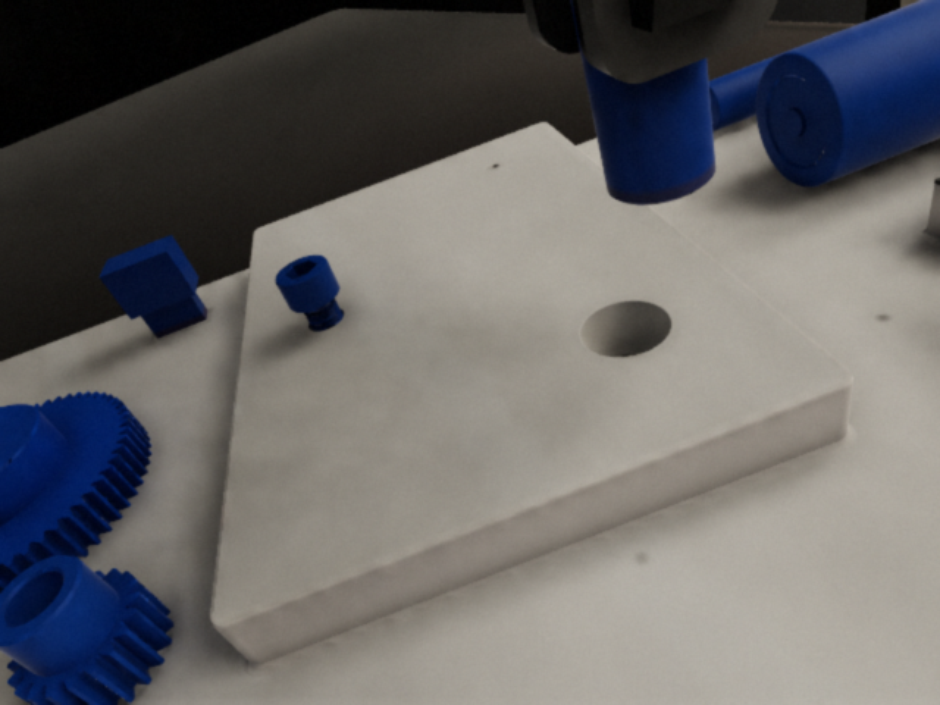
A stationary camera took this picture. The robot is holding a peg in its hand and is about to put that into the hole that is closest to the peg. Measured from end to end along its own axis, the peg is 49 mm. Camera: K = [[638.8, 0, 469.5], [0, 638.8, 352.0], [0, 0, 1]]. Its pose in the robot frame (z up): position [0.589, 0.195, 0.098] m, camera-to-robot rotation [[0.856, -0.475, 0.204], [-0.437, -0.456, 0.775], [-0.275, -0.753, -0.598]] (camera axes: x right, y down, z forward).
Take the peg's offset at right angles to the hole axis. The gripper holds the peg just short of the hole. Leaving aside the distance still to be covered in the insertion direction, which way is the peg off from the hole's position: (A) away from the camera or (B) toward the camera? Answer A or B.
B
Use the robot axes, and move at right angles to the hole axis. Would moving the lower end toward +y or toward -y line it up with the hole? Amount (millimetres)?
7.7 mm +y
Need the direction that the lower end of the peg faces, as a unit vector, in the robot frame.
[0.02, -0.02, -1.00]
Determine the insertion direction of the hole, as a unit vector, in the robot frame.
[0.00, 0.00, -1.00]
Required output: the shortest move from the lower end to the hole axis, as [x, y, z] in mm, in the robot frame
[-5.8, 7.7, 0.0]
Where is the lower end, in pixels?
(660, 180)
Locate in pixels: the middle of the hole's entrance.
(624, 327)
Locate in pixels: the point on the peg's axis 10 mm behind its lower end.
(651, 117)
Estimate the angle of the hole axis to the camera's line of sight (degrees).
52
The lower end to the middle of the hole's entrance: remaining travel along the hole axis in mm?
30.1 mm
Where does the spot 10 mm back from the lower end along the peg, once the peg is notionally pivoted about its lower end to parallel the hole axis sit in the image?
(653, 117)
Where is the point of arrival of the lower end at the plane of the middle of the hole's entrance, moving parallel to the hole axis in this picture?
(676, 330)
